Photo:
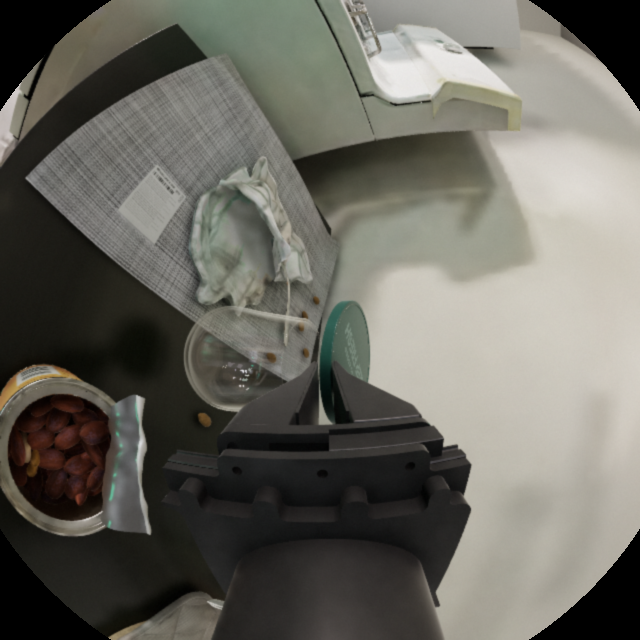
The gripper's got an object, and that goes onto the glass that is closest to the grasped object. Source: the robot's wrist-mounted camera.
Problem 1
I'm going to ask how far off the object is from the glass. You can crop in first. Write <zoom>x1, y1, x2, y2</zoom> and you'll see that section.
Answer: <zoom>190, 250, 390, 450</zoom>
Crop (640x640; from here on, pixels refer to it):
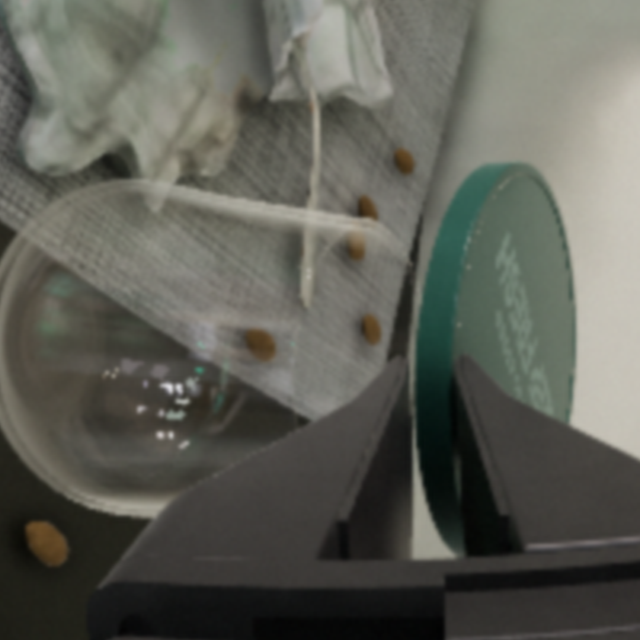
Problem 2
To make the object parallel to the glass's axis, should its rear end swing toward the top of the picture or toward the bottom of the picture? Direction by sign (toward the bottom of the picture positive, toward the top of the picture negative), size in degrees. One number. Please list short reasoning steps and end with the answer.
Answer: Leading end at (497, 363)
10 mm back along its center line: (541, 365)
If it were straight, that would be at (541, 364)
The difference has a component of 0.7 px toward the bottom of the picture
At about 4.61 px/mm, that's 0.7 / 4.61 = 0.2 mm
Its rear end leans asin(0.2 / 10) = 1° that way, so its leading end points toward the top of the picture
So: -1
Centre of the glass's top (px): (370, 368)
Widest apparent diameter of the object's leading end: 400 px
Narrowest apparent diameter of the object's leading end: 137 px
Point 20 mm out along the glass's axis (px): (449, 372)
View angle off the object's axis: 71°
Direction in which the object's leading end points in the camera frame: [-0.91, 0.01, 0.42]
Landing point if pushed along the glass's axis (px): (370, 357)
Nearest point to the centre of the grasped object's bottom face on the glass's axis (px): (497, 375)
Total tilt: 1°
